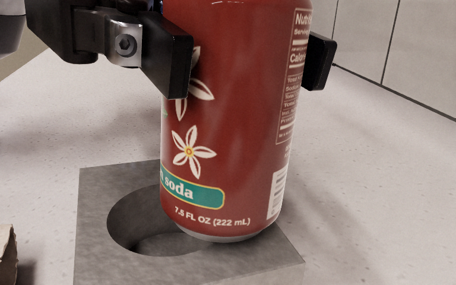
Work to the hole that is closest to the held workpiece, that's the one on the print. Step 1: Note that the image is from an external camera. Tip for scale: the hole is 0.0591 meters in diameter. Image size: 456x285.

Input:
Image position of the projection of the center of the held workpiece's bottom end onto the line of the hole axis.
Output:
(170, 211)
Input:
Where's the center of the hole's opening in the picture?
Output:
(170, 214)
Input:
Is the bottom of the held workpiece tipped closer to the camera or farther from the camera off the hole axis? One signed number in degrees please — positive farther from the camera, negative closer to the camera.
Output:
-2
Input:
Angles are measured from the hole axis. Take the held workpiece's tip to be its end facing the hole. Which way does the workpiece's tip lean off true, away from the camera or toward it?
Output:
Toward
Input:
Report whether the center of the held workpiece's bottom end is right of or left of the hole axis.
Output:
Right
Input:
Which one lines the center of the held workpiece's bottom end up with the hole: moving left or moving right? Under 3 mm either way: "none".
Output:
Left
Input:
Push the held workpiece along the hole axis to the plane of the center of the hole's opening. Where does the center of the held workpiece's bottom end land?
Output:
(219, 216)
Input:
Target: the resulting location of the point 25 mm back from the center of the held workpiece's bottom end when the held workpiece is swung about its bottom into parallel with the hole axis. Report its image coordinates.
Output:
(221, 167)
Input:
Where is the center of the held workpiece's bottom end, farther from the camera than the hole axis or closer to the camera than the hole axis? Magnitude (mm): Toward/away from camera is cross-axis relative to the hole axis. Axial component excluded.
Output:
2.4 mm closer
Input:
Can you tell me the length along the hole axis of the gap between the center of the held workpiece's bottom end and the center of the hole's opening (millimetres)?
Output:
1.7
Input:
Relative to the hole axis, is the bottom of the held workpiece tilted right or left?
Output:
Left
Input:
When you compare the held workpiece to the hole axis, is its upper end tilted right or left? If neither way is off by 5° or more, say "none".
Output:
none
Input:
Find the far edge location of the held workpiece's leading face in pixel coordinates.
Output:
(216, 189)
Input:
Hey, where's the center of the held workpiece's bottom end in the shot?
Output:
(219, 213)
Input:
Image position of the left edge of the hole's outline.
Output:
(108, 215)
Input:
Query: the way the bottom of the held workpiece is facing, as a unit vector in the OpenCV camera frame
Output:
[-0.08, 0.93, 0.37]
